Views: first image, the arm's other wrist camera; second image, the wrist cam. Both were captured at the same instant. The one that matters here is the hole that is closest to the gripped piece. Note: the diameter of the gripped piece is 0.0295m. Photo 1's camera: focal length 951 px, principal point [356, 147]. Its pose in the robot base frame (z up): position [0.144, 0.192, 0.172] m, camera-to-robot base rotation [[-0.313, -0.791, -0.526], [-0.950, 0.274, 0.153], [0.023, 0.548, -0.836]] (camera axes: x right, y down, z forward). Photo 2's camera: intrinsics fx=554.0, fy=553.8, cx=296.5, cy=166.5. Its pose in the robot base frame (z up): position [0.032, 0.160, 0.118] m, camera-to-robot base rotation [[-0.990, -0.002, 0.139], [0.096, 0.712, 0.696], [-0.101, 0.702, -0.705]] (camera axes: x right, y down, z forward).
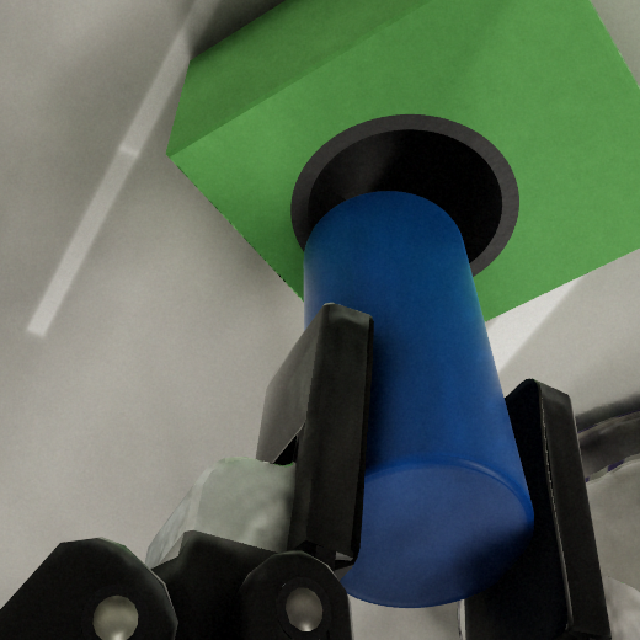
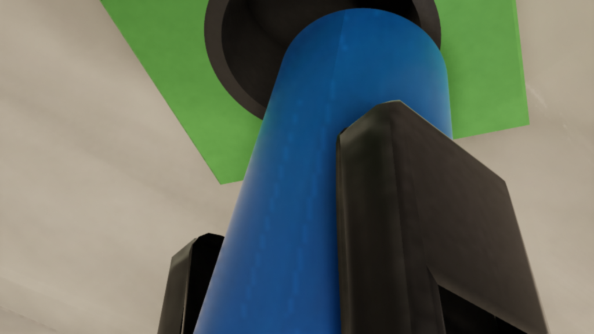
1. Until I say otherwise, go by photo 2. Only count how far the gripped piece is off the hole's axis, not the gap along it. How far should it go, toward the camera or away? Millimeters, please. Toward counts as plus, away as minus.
+5.5 mm
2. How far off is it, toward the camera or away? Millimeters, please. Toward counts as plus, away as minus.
-5.5 mm
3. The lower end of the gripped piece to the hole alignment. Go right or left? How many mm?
left, 7.9 mm
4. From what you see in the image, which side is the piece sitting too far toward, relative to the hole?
The right
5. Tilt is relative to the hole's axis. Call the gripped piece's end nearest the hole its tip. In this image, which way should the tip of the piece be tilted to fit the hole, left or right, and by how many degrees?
Left, 3 degrees
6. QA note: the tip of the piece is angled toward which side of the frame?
Right
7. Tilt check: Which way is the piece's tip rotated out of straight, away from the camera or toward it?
The tip is rotated 3° away from the camera.
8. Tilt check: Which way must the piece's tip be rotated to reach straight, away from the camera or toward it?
The tip must be rotated 3° toward the camera.
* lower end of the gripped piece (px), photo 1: [384, 256]
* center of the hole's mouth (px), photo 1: [405, 211]
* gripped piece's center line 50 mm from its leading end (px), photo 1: [412, 471]
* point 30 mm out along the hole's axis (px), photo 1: [417, 329]
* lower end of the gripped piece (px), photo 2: [362, 82]
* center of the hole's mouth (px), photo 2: [320, 48]
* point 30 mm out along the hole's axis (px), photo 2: [304, 168]
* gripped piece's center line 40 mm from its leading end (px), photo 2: [341, 258]
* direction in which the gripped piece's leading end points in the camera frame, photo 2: [0.15, -0.67, 0.73]
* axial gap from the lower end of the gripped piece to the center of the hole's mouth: 1.7 mm
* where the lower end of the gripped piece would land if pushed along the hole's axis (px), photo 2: [362, 77]
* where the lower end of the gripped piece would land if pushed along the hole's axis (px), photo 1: [383, 250]
